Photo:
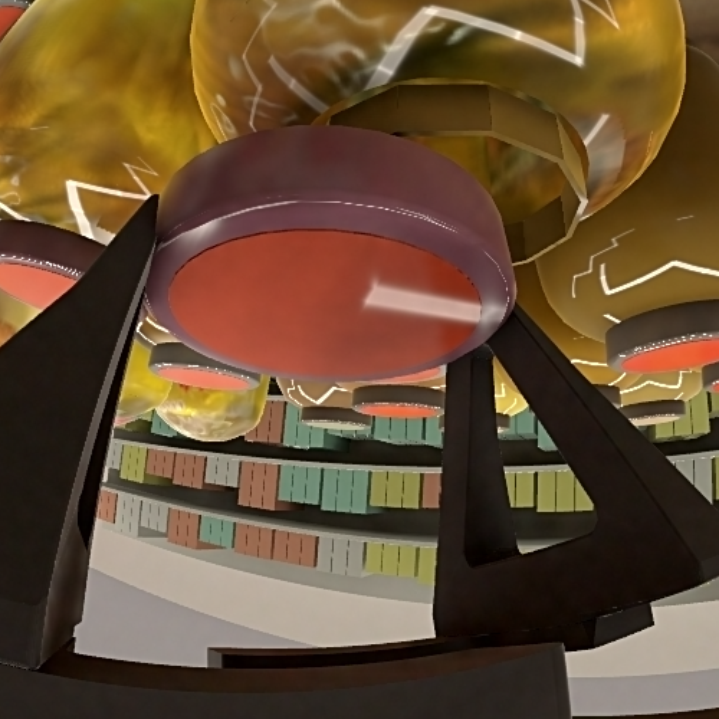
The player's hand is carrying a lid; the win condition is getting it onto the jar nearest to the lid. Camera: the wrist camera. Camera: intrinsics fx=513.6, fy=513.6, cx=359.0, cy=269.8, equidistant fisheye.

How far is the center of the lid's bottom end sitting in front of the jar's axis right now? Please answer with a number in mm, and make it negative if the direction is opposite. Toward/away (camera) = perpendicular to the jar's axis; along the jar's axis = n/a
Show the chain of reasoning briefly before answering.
Leading end at [327, 257], jar at [444, 218]
Gap along the axis ≈ 11.6 mm
Pushed straight on, it lands at [332, 208]
Its miss has a component of 4.9 px toward the viewer
Scale that way ≈ 2.33 px/mm
Offset = 4.9 / 2.33 = 2.1 mm
So: 2.1

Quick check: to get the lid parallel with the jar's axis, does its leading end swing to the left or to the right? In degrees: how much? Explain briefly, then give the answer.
Leading end at [327, 257]
10 mm back along its center line: [325, 300]
If it were straight, that would be at [322, 303]
The difference has a component of 3.2 px to the right
At about 5.06 px/mm, that's 3.2 / 5.06 = 0.6 mm
Its tail end leans asin(0.6 / 10) = 3° that way, so its leading end points to the left
So: right, 3 deg

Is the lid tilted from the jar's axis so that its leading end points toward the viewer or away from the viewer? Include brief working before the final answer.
If it were straight, the lid would be seen about 65° from end-on
It's seen about 57° from end-on
Its tail end leans 65 - 57 = 8° toward the viewer, so its leading end points away from the viewer
So: away
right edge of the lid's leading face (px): [501, 256]
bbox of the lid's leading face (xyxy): [152, 124, 504, 331]
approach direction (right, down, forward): [0.07, -0.91, 0.40]
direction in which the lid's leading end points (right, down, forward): [0.00, -0.85, 0.53]
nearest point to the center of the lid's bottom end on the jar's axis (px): [445, 267]
